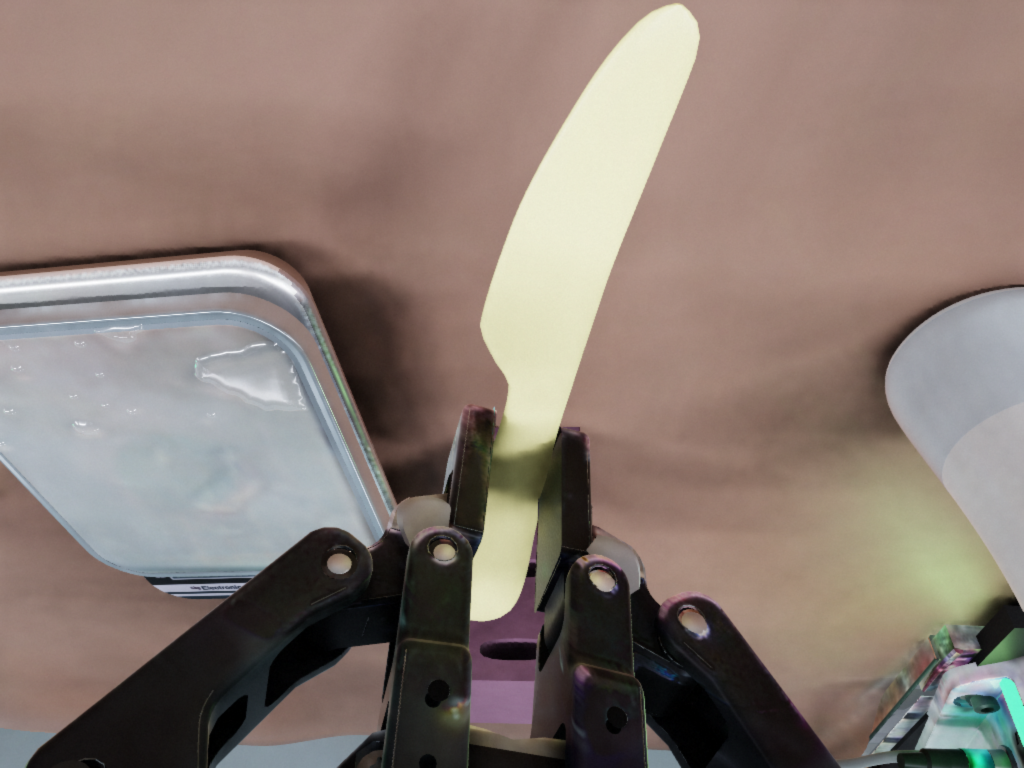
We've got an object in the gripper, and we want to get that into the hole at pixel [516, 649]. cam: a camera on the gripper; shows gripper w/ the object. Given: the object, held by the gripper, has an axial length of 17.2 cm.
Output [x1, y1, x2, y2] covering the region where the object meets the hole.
[290, 400, 580, 690]
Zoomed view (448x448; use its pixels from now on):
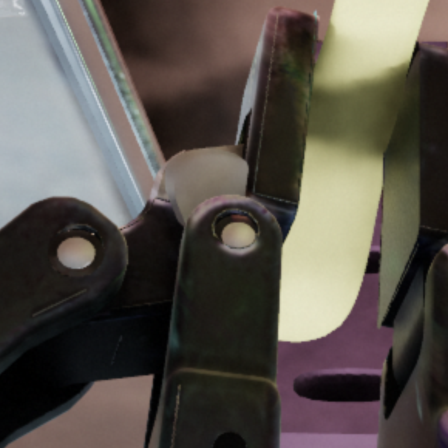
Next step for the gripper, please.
Tilt the object's tail end 15.6 degrees to the left, pivoting on its leading end. Shift the object 12 mm to the right and 2 mm toward the viewer. Then push it straight in.
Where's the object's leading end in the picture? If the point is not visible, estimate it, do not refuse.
x=281, y=335
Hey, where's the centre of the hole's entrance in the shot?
x=350, y=385
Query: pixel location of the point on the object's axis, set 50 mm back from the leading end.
x=332, y=172
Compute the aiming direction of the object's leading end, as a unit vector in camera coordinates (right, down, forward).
[-0.21, 0.75, 0.63]
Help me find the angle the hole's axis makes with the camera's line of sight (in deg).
26.1 degrees
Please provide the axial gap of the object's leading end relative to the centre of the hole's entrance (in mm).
21 mm
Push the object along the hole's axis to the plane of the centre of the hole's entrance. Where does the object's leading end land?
x=290, y=385
